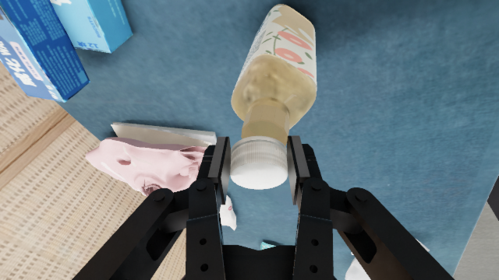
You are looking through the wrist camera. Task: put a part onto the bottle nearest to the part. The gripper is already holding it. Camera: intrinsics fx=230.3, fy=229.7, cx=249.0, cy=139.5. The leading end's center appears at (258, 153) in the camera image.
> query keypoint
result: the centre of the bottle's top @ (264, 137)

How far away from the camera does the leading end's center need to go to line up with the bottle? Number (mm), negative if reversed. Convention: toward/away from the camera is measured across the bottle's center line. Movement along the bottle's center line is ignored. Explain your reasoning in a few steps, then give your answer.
Leading end at (258, 153), bottle at (264, 137)
Gap along the axis ≈ 8.6 mm
Pushed straight on, it lands at (260, 143)
Its miss has a component of 7.2 px away from the camera
Scale that way ≈ 1.0 px/mm
Offset = 7.2 / 1.0 = 7.2 mm
=> -7.2
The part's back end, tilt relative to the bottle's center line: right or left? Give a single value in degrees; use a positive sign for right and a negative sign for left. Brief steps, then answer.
Leading end at (258, 153)
10 mm back along its center line: (258, 165)
If it were straight, that would be at (256, 164)
The difference has a component of 2.7 px right
At about 1.54 px/mm, that's 2.7 / 1.54 = 1.8 mm
Its back end leans asin(1.8 / 10) = 10° that way, so its leading end points left
=> 10
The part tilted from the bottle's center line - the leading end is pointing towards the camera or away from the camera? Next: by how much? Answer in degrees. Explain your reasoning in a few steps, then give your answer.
If it were straight, the part would be seen about 49° from end-on
It's seen about 56° from end-on
Its back end leans 56 - 49 = 7° away from the camera, so its leading end points towards the camera
=> towards, 7 degrees
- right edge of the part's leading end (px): (286, 154)
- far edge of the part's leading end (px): (255, 167)
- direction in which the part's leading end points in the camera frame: [0.02, -0.79, 0.61]
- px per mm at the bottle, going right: 1.5
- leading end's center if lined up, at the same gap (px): (262, 146)
